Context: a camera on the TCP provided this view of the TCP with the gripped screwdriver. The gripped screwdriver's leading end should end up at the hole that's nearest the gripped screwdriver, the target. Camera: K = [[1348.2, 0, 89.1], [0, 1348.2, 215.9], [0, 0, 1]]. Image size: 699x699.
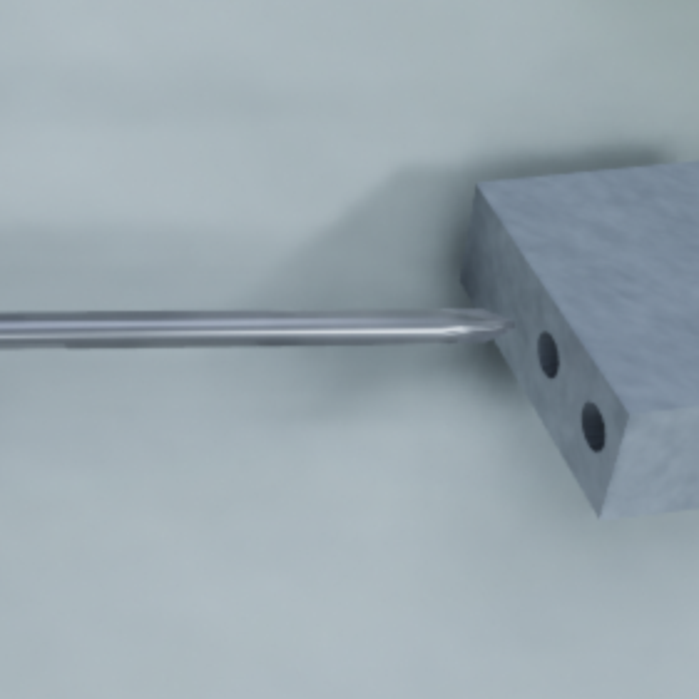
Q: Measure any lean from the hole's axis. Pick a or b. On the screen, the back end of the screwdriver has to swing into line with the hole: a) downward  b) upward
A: a

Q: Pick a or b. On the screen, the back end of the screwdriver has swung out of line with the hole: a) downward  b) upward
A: b

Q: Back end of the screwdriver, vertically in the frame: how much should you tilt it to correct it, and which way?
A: 5°, down

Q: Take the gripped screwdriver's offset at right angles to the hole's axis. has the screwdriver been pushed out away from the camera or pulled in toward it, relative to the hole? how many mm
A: pulled in toward the camera, 2.3 mm

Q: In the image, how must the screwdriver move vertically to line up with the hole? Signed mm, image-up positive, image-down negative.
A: -5.2 mm

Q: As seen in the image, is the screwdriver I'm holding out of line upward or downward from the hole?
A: upward

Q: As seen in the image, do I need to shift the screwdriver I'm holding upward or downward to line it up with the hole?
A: downward

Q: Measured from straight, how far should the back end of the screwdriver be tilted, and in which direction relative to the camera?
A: 4°, away from the camera

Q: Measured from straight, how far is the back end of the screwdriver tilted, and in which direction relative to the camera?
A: 4°, toward the camera

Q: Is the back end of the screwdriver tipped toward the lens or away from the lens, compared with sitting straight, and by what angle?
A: Toward the lens, 4°
